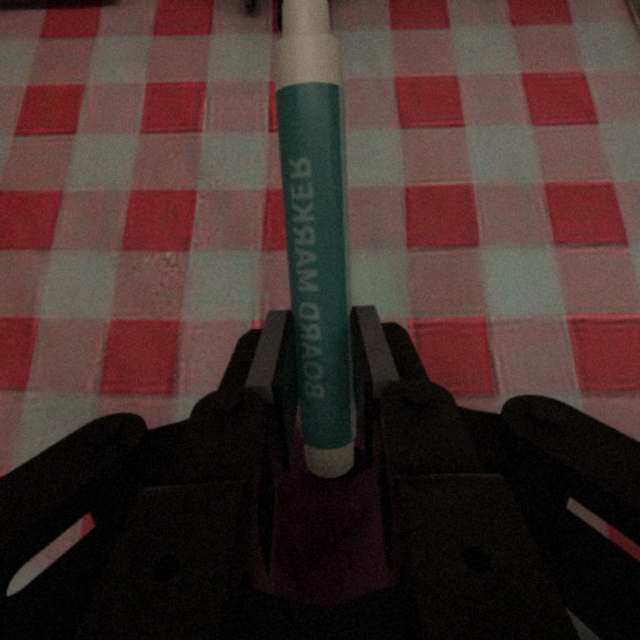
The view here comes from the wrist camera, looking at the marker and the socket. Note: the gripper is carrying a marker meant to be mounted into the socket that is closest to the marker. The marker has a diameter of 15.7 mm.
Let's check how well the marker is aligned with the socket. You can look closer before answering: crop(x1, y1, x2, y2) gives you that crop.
crop(130, 280, 420, 570)
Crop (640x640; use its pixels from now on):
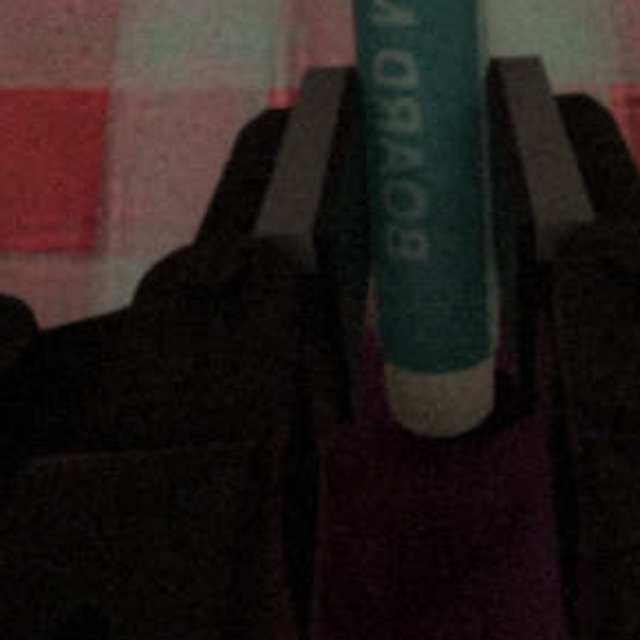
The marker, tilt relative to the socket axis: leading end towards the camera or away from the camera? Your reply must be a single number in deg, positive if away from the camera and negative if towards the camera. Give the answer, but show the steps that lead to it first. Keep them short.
If it were straight, the marker would be seen about 57° from end-on
It's seen about 56° from end-on
Its tail end leans 57 - 56 = 1° towards the camera, so its leading end points away from the camera
So: 1
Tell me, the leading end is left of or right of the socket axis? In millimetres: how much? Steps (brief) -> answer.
Leading end at (441, 407), socket at (461, 399)
Gap along the axis ≈ 2.0 mm
Pushed straight in, it lands at (442, 421)
Its miss has a component of 20.4 px left
Scale that way ≈ 7.45 px/mm
Offset = 20.4 / 7.45 = 2.7 mm
So: 2.7 mm left
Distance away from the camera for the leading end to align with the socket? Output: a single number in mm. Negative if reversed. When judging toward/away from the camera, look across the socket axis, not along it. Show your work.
Leading end at (441, 407), socket at (461, 399)
Gap along the axis ≈ 2.0 mm
Pushed straight in, it lands at (442, 421)
Its miss has a component of 21.2 px towards the camera
Scale that way ≈ 4.38 px/mm
Offset = 21.2 / 4.38 = 4.8 mm
So: 4.8
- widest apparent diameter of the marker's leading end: 106 px
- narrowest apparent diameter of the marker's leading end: 64 px
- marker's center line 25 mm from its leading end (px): (431, 230)
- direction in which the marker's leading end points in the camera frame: [0.05, 0.97, 0.25]
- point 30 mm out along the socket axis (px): (452, 191)
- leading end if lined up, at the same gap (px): (460, 385)
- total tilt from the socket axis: 1°
